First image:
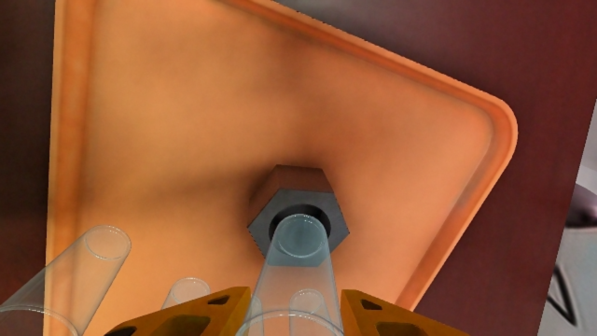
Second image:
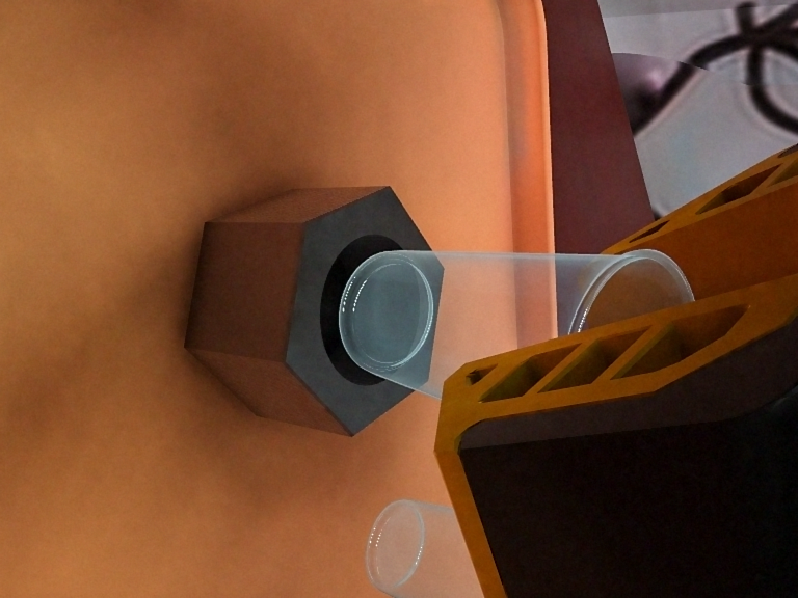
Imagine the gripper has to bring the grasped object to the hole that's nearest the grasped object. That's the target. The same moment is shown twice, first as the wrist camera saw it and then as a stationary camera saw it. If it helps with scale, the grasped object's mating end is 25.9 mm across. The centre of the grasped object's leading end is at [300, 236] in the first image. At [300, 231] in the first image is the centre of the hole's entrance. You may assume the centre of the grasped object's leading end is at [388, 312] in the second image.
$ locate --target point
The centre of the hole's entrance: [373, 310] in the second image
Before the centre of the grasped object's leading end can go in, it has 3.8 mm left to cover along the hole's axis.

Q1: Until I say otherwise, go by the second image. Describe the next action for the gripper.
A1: Tilt the grasped object's back end 4° toward the top of the picture and 9° to the far side, pivoting on its leading end. Then guide it straight in.
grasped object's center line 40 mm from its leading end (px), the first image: [294, 311]
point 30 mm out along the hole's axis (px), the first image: [310, 280]
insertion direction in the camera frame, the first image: [-0.12, -0.38, 0.92]
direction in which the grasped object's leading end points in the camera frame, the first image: [0.06, -0.35, 0.93]
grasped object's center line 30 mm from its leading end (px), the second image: [507, 336]
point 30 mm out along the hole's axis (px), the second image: [507, 322]
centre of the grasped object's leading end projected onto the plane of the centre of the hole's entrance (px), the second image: [372, 311]
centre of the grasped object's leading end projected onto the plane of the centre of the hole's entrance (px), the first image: [299, 231]
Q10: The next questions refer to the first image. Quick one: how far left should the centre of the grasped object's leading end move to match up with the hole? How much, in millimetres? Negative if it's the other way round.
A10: -0.2
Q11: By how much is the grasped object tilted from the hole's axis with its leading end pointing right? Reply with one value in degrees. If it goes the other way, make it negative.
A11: 10
